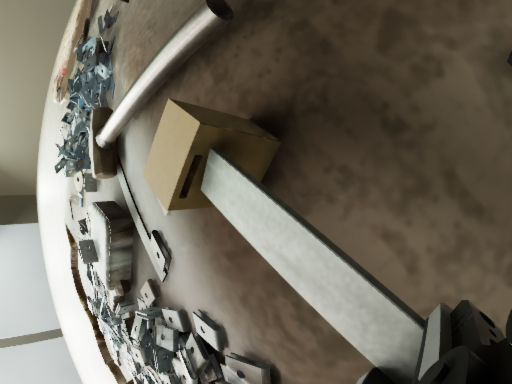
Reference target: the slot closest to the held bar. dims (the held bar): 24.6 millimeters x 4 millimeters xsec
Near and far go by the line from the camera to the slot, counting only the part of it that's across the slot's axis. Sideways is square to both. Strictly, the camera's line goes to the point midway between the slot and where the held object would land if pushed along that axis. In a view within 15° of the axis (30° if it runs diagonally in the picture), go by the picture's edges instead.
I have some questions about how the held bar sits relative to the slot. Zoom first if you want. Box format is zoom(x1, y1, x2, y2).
zoom(160, 100, 400, 340)
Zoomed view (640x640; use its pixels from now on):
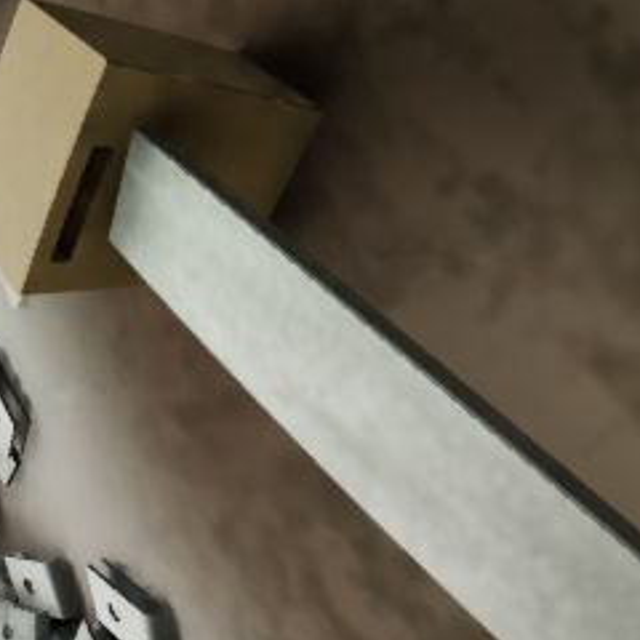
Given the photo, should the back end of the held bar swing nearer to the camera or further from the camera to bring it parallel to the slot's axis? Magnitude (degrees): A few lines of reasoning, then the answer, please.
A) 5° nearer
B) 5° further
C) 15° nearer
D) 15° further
If it were straight, the held bar would be seen about 48° from end-on
It's seen about 43° from end-on
Its back end leans 48 - 43 = 5° nearer to the camera, so its leading end points further from the camera
Answer: B
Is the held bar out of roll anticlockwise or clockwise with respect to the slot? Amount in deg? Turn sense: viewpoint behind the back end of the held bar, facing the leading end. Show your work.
Across its leading end, its midline runs from (115, 238) to (142, 123)
Matched to the slot, that would run from (106, 239) to (151, 124)
So it's rolled about 10° anticlockwise
Answer: 10° anticlockwise
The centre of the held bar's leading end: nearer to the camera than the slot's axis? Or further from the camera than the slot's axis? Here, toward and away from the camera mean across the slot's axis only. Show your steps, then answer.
Leading end at (128, 183), slot at (80, 206)
Gap along the axis ≈ 1.2 mm
Pushed straight in, it lands at (124, 180)
Its miss has a component of 12.3 px further from the camera
Scale that way ≈ 3.62 px/mm
Offset = 12.3 / 3.62 = 3.4 mm
Answer: further
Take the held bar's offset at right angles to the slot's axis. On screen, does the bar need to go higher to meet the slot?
No
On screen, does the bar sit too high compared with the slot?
Yes
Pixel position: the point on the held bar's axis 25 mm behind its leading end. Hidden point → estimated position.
(203, 255)
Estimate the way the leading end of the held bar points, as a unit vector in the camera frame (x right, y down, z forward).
[-0.61, -0.53, 0.58]
